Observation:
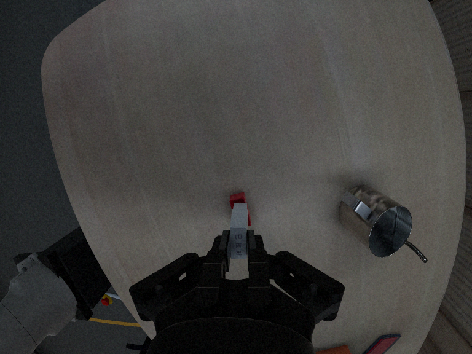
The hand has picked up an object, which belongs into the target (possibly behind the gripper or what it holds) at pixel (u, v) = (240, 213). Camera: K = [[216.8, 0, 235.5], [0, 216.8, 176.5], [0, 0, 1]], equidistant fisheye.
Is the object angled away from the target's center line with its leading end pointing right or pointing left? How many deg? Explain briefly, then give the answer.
Leading end at [240, 217]
50 mm back along its center line: [239, 237]
If it were straight, that would be at [239, 237]
The difference has a component of 0.2 px left
At about 1.06 px/mm, that's 0.2 / 1.06 = 0.2 mm
Its tail end leans asin(0.2 / 50) = 0° that way
So: 0°
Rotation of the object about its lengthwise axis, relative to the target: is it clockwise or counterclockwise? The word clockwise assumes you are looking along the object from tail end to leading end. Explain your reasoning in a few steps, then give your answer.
Across its leading end, its midline runs from [234, 217] to [247, 217]
Matched to the target, that would run from [234, 218] to [246, 215]
So it's rolled about 13° clockwise
So: Clockwise
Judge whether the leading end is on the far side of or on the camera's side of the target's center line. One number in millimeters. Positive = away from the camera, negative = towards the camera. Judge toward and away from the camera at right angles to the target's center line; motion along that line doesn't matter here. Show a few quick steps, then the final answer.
Leading end at [240, 217], target at [240, 213]
Gap along the axis ≈ 3.6 mm
Pushed straight in, it lands at [240, 216]
Its miss has a component of 2.6 px away from the camera
Scale that way ≈ 0.79 px/mm
Offset = 2.6 / 0.79 = 3.3 mm
So: +3.3
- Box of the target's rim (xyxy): [230, 198, 250, 228]
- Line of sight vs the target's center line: 22°
